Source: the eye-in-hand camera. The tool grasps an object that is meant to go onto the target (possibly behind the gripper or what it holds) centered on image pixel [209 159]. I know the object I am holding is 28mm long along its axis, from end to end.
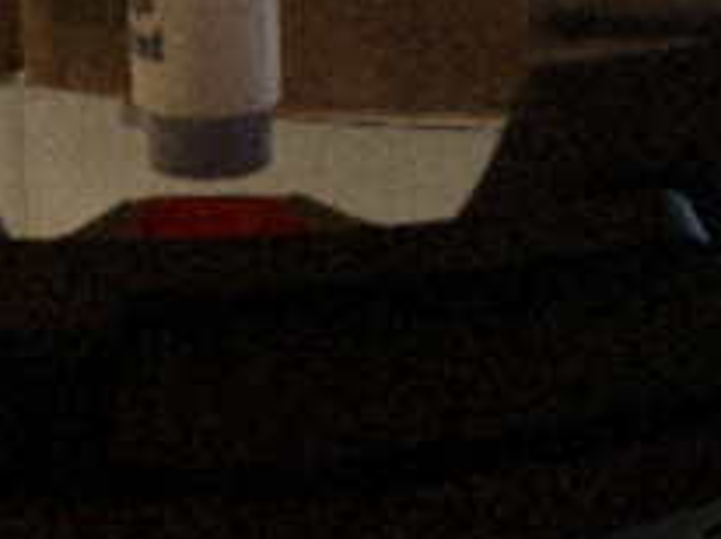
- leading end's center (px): (212, 197)
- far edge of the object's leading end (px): (212, 195)
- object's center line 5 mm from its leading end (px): (212, 225)
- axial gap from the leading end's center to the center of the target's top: 7 mm
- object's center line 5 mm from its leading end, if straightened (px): (212, 223)
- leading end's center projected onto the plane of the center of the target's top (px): (212, 159)

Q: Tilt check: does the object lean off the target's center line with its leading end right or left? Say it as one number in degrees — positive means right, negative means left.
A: 0.0

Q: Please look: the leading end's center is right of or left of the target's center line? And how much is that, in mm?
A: right, 1 mm

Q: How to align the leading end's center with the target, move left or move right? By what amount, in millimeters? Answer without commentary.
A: left, 1 mm

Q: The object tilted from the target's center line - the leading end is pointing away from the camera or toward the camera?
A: away

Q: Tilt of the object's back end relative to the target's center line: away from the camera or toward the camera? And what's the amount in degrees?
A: toward, 19.3°
